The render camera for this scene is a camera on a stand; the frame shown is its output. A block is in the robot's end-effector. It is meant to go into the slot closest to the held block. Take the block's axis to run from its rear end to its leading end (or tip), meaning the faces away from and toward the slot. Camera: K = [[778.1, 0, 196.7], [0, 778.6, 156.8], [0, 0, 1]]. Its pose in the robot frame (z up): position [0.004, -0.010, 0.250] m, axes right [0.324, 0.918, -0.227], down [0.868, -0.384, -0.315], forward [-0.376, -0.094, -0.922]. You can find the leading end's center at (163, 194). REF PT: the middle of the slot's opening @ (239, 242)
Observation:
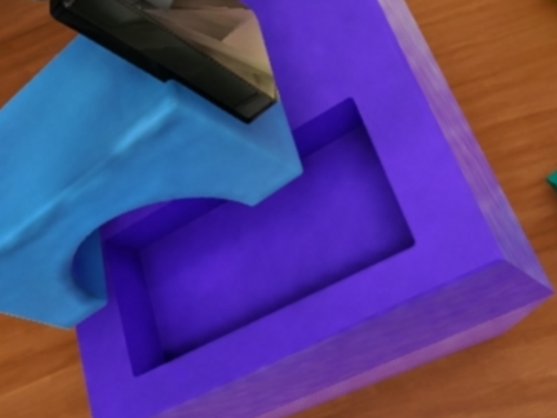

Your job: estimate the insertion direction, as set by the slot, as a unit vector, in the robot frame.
[0.14, 0.35, -0.93]
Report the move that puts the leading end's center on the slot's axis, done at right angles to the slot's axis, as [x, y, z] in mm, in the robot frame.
[10.8, 5.9, 3.8]
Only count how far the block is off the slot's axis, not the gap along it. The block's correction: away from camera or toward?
Toward the camera.
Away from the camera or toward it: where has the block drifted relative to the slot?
Away from it
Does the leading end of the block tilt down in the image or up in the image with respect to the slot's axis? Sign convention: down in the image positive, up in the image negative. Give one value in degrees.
1
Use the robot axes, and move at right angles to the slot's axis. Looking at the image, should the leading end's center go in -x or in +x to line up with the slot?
+x
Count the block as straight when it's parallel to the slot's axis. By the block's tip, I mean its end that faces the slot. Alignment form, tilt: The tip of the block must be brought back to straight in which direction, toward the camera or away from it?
The tip must be brought back 11° away from the camera.
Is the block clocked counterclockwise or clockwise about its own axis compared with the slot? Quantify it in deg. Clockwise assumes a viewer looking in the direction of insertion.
counterclockwise, 1 degree
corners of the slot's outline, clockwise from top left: (104, 240), (352, 95), (416, 244), (133, 379)
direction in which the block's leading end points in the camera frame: [0.69, 0.34, 0.64]
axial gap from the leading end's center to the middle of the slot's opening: 10.9 mm
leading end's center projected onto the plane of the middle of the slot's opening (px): (196, 208)
